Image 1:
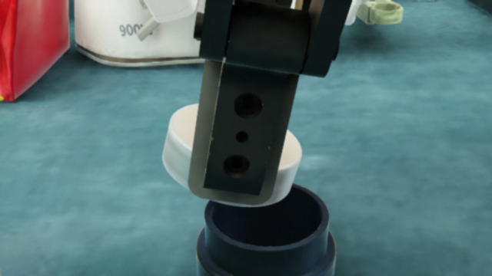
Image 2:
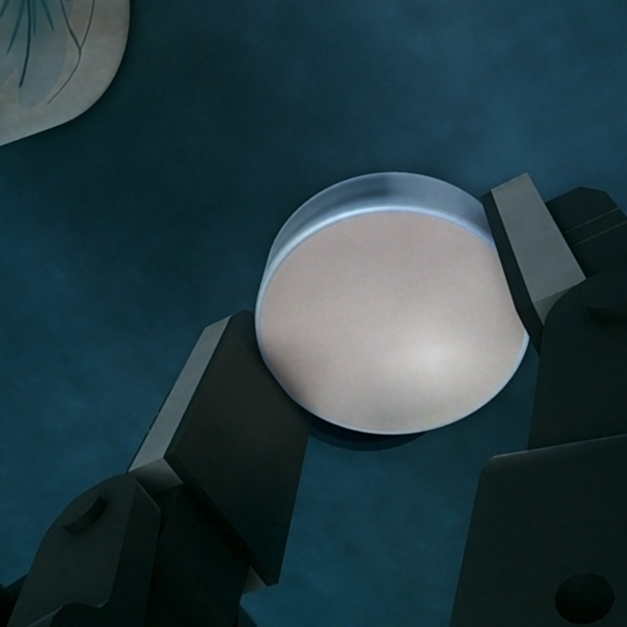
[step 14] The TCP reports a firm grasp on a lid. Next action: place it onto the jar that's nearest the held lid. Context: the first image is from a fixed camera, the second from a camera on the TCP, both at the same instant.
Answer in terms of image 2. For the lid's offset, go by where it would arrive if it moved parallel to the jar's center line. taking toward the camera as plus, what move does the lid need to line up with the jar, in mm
-17.2 mm
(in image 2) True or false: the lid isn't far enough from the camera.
True
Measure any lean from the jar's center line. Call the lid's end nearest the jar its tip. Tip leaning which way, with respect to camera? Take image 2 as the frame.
Toward the camera.
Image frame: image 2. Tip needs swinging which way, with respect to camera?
Away from the camera.
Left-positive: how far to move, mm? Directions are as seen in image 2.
1.0 mm
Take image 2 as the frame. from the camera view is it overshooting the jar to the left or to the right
to the right
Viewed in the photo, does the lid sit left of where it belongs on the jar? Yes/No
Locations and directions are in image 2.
No
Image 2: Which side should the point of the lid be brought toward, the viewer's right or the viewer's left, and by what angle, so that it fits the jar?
The viewer's right, 10.3°
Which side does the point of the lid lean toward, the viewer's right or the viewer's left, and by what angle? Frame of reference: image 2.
The viewer's left, 10.3°
